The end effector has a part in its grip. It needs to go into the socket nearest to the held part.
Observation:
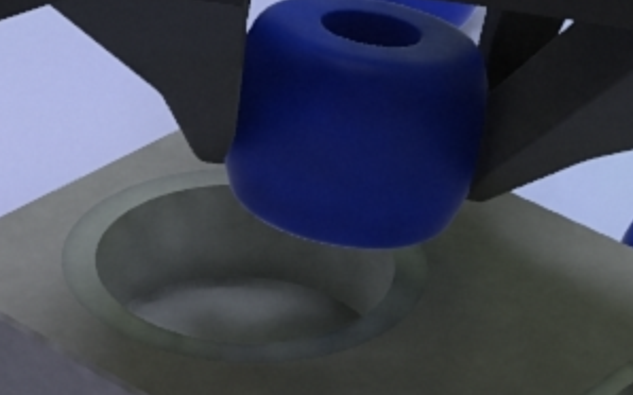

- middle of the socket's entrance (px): (245, 260)
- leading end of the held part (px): (338, 209)
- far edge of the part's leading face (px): (337, 167)
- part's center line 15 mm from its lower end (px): (361, 81)
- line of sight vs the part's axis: 68 degrees
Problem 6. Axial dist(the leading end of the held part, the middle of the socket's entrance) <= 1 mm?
no
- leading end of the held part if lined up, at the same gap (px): (247, 205)
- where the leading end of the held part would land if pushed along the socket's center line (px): (335, 263)
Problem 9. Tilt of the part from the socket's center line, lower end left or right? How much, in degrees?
6 degrees left
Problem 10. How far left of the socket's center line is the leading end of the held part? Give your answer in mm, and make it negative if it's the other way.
-10
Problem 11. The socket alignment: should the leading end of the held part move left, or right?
left
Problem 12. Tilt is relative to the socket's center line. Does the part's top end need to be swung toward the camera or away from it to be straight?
The top end needs to be swung toward the camera.
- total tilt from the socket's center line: 10 degrees
